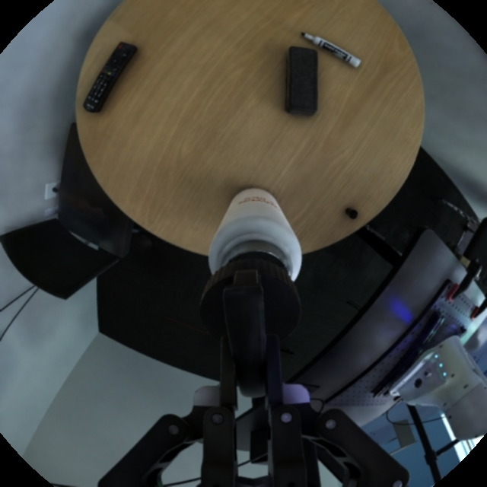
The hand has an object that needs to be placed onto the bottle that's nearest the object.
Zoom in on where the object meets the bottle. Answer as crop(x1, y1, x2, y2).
crop(160, 190, 380, 410)
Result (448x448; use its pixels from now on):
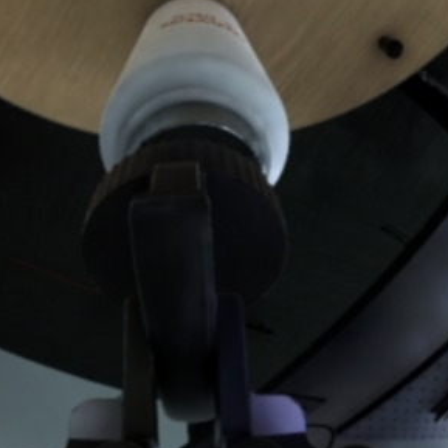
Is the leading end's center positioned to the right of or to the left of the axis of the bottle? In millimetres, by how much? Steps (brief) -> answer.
Leading end at x=185, y=223, bottle at x=195, y=186
Gap along the axis ≈ 19.6 mm
Pushed straight on, it lands at x=185, y=193
Its miss has a component of 9.8 px to the left
Scale that way ≈ 2.5 px/mm
Offset = 9.8 / 2.5 = 3.9 mm
So: 3.9 mm left
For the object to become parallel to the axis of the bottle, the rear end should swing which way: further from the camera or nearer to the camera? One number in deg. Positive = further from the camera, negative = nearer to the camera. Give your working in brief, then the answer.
If it were straight, the object would be seen about 37° from end-on
It's seen about 37° from end-on
Its rear end leans 37 - 37 = 0°
So: 0
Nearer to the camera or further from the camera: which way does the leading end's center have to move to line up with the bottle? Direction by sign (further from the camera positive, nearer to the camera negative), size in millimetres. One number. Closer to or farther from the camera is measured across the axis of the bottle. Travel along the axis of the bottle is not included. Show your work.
Leading end at x=185, y=223, bottle at x=195, y=186
Gap along the axis ≈ 19.6 mm
Pushed straight on, it lands at x=185, y=193
Its miss has a component of 7.6 px further from the camera
Scale that way ≈ 2.09 px/mm
Offset = 7.6 / 2.09 = 3.6 mm
So: -3.6
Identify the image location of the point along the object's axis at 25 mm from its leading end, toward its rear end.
x=185, y=269
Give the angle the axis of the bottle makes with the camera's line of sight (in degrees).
32
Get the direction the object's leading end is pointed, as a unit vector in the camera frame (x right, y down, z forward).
[0.03, -0.36, 0.93]
